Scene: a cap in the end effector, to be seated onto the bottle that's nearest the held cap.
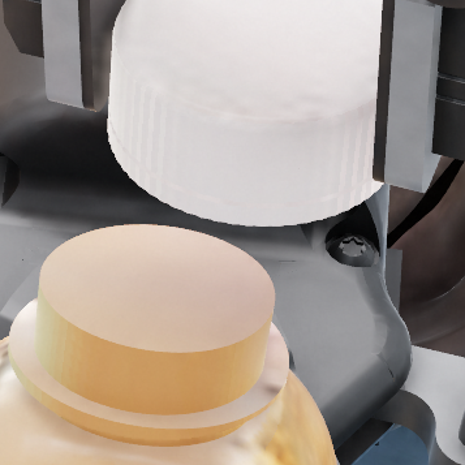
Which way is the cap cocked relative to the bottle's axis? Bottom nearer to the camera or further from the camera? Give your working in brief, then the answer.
If it were straight, the cap would be seen about 60° from end-on
It's seen about 52° from end-on
Its back end leans 60 - 52 = 8° nearer to the camera, so its bottom points further from the camera
Answer: Further

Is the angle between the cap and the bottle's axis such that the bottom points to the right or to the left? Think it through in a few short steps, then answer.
Bottom at (253, 135)
10 mm back along its center line: (258, 75)
If it were straight, that would be at (262, 69)
The difference has a component of 3.0 px to the left
At about 7.66 px/mm, that's 3.0 / 7.66 = 0.4 mm
Its back end leans asin(0.4 / 10) = 2° that way, so its bottom points to the right
Answer: Right

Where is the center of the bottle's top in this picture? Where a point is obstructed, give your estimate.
(158, 286)

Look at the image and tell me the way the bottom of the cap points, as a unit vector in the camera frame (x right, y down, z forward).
[-0.02, 0.78, 0.62]

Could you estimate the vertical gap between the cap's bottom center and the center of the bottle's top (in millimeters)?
25.1

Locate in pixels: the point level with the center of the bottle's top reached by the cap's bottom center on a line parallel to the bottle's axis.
(232, 295)
